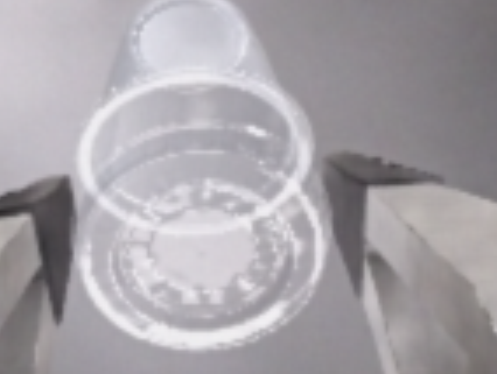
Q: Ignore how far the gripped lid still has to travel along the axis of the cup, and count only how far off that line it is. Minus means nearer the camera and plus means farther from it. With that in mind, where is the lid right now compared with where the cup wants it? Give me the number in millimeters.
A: +7 mm
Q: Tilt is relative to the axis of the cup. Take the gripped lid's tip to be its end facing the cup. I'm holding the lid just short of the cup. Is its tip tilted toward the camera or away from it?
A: Away from the camera.
